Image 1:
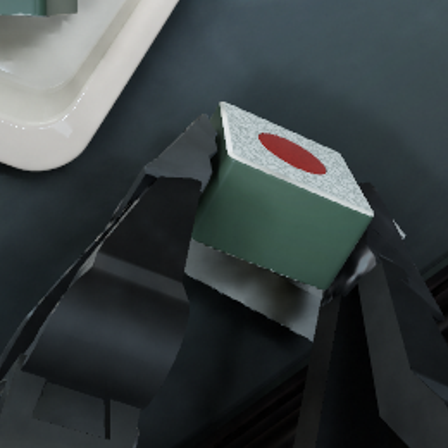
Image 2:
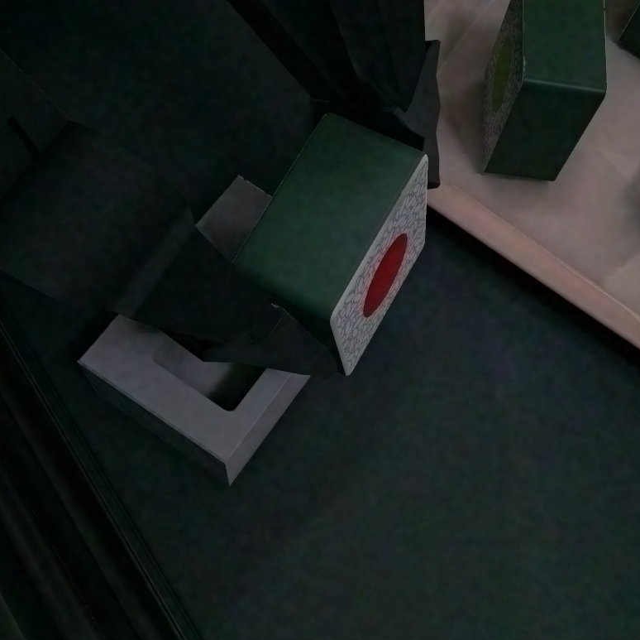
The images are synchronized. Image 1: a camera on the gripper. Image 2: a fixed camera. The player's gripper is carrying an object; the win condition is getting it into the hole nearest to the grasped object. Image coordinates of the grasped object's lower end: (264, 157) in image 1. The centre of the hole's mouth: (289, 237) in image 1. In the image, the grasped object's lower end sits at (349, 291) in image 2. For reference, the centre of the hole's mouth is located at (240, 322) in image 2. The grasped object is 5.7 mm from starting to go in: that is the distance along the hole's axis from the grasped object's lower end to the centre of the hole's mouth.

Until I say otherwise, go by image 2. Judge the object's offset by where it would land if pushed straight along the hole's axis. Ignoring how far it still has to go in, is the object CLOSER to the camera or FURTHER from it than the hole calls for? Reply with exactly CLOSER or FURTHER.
FURTHER

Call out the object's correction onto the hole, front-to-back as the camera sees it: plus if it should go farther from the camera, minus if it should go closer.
-7.7 mm

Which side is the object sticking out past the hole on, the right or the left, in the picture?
right

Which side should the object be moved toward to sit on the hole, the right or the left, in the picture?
left

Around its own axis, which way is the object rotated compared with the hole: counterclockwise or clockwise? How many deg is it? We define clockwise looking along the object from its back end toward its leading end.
4 deg counterclockwise

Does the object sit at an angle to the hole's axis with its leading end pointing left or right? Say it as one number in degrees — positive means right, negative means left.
+12

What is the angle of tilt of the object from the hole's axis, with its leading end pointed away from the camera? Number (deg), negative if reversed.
+4

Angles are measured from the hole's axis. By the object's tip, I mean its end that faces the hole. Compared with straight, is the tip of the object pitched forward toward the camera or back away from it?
The tip is pitched back away from the camera.

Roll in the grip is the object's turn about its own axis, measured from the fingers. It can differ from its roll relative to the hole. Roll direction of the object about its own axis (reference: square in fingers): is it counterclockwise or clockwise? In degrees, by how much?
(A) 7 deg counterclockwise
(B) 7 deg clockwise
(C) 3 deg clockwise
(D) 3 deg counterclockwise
D

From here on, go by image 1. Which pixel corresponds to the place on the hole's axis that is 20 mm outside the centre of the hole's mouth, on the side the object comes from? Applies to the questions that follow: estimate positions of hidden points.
(296, 262)

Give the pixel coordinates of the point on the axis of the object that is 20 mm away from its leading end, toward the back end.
(274, 192)

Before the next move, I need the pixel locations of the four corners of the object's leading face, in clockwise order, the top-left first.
(220, 97), (340, 152), (304, 212), (185, 163)

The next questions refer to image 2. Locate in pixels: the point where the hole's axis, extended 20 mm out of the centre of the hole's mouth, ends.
(238, 283)

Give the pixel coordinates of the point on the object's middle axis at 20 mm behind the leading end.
(338, 253)

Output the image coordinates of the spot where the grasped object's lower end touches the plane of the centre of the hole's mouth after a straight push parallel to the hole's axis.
(347, 302)

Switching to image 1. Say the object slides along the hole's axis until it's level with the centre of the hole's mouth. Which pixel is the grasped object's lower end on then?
(263, 153)

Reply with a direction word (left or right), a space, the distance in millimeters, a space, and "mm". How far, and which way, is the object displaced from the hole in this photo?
left 0.8 mm

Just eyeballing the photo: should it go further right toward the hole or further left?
It should go further right.
